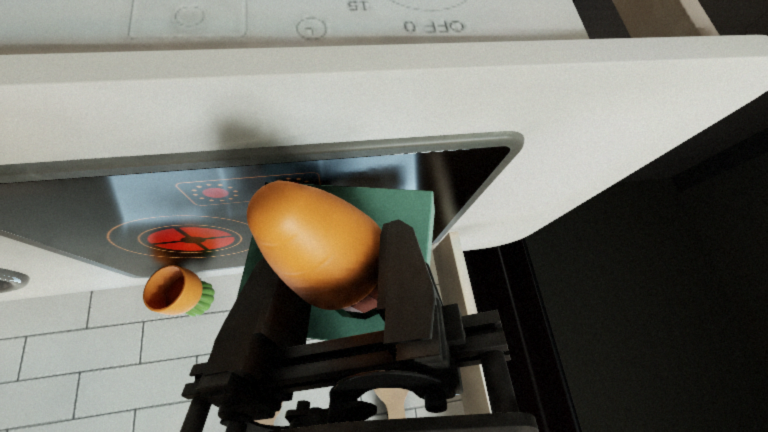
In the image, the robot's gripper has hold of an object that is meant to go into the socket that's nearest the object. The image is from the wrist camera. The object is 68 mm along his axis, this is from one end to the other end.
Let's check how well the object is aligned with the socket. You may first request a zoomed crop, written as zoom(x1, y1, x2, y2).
zoom(190, 110, 450, 370)
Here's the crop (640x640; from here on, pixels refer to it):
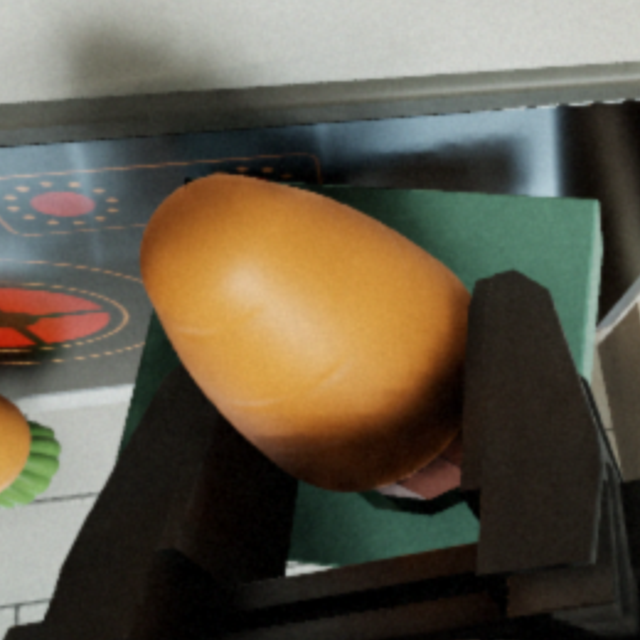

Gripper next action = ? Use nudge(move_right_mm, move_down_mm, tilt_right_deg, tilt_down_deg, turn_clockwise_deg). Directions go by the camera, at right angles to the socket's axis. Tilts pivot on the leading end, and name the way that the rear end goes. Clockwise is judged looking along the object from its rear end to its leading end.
nudge(-1.4, -0.9, 9, 8, 0)

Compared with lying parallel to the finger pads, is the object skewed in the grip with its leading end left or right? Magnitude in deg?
0°

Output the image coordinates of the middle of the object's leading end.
(423, 403)

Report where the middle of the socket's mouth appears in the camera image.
(419, 401)

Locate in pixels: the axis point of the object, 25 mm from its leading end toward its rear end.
(360, 354)

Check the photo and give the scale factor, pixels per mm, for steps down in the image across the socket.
5.7

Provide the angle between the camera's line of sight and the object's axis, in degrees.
28

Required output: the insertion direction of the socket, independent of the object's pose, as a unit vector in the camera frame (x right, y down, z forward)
[0.16, 0.31, 0.94]

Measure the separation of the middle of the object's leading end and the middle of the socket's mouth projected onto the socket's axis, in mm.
3.1

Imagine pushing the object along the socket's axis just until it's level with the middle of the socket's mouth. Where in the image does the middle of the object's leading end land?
(427, 406)

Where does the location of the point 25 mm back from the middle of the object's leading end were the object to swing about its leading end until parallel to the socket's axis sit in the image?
(384, 377)
